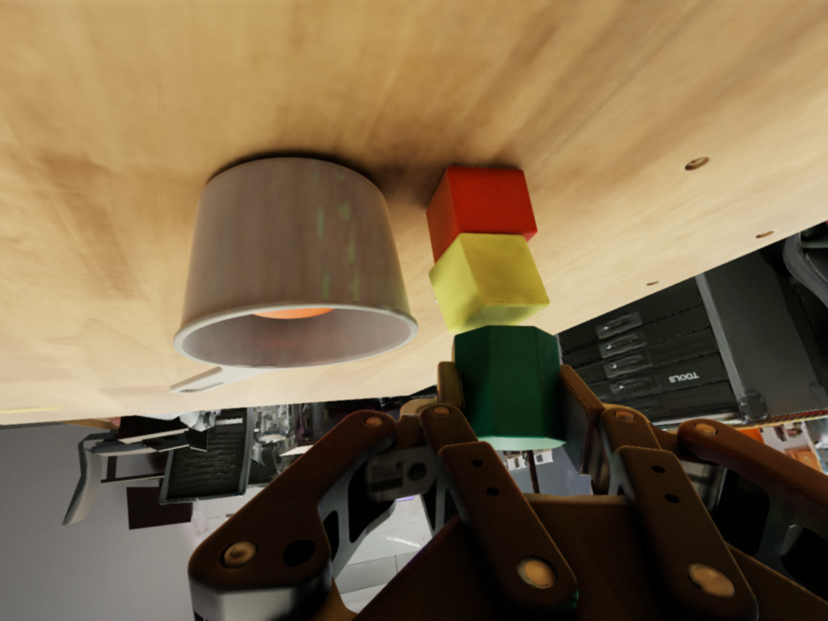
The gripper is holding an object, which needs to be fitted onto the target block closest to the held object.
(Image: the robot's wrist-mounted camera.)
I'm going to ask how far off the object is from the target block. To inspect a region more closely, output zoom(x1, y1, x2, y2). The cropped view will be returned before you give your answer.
zoom(380, 270, 600, 490)
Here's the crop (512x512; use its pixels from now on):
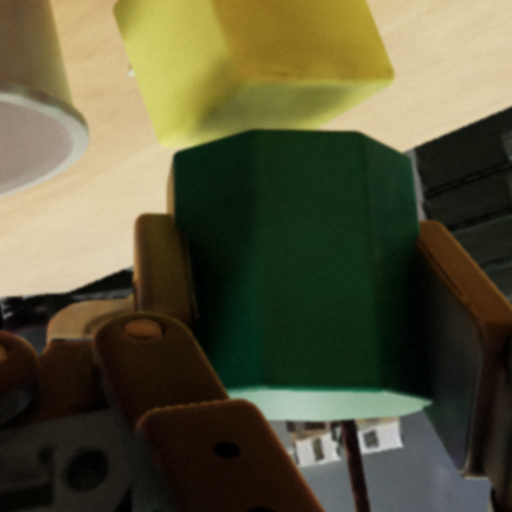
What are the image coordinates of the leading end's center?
(283, 169)
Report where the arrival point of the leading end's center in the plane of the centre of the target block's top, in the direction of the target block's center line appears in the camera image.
(273, 118)
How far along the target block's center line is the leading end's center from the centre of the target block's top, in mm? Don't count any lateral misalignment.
9 mm
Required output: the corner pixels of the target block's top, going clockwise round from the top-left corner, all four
(158, 151), (244, 87), (401, 84), (294, 146)
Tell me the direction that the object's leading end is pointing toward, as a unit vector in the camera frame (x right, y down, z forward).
[0.02, -0.92, 0.40]
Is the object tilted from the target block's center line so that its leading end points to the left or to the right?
right
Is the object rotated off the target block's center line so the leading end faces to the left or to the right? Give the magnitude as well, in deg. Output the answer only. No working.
7° right
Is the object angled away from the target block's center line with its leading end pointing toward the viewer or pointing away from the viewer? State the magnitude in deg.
7° away
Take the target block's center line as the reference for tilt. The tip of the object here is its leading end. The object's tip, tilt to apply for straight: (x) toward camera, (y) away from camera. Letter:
x
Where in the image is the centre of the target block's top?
(272, 120)
